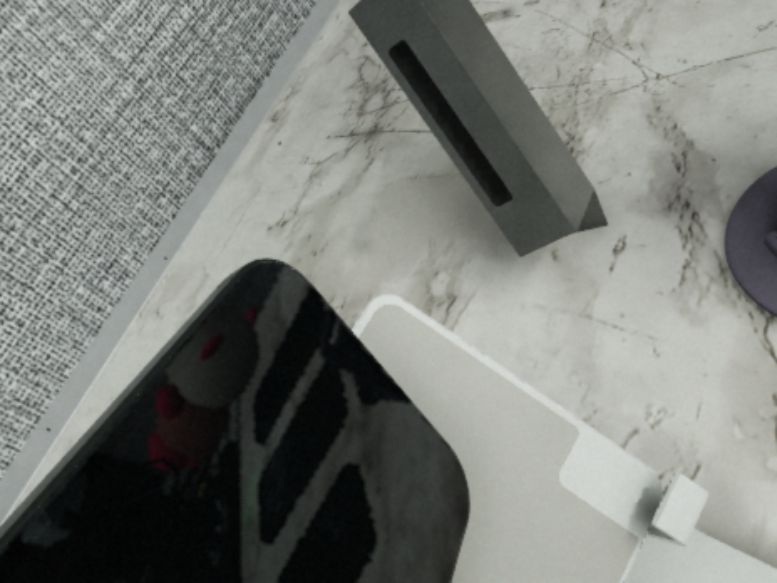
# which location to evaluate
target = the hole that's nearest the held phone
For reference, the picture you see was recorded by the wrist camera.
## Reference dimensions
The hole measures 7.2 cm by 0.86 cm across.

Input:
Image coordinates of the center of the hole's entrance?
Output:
(451, 126)
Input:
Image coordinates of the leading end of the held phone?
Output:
(371, 369)
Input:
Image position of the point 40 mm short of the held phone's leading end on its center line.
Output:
(289, 526)
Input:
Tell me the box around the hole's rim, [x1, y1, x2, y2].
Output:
[390, 40, 510, 206]
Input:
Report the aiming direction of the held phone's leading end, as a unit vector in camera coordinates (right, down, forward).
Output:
[0.34, -0.53, 0.77]
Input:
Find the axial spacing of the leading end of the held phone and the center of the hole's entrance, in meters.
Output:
0.1351 m
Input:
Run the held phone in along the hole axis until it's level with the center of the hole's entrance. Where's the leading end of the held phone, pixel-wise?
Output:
(526, 140)
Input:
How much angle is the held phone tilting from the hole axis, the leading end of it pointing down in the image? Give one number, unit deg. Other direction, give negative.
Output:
-2
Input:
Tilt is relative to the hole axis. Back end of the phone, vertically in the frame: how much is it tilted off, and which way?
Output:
2°, down
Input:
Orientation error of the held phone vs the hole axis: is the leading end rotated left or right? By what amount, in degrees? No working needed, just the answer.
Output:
left, 5 degrees
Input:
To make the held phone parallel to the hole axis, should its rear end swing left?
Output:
yes
